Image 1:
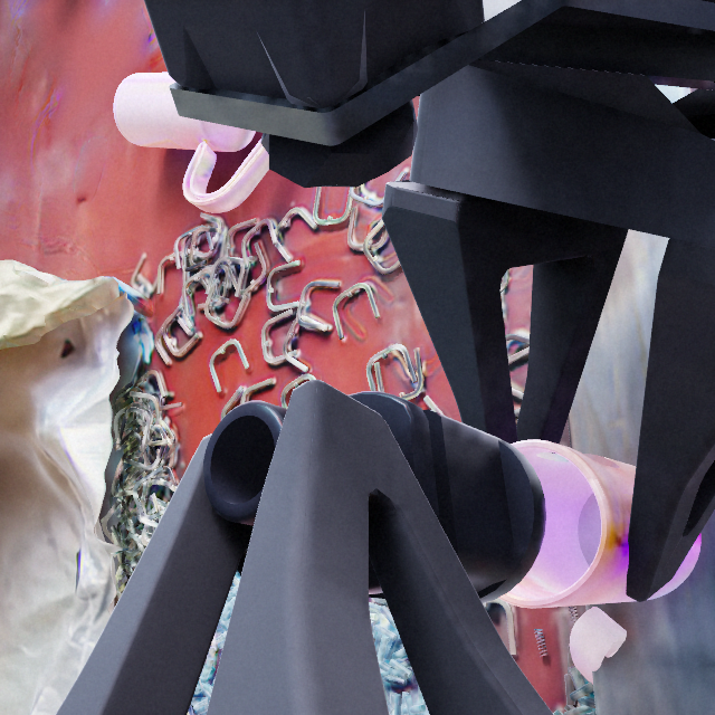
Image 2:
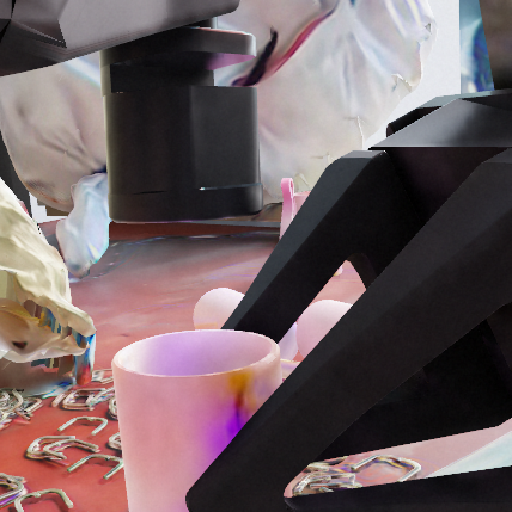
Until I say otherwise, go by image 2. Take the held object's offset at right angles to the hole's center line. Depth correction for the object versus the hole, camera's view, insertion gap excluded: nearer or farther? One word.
farther
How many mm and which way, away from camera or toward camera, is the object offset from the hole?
2 mm toward the camera.
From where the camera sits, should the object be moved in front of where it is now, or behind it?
behind
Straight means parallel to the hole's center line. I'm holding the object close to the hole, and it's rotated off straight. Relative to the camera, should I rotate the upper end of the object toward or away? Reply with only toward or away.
toward
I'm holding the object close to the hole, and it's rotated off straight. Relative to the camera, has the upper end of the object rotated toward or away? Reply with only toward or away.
away
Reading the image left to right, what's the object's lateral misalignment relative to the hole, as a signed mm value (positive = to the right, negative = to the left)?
+1 mm
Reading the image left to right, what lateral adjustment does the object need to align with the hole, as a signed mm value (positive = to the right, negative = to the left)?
-1 mm
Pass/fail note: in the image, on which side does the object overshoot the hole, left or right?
Right
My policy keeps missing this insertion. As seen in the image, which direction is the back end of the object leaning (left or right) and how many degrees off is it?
Right, 3 degrees
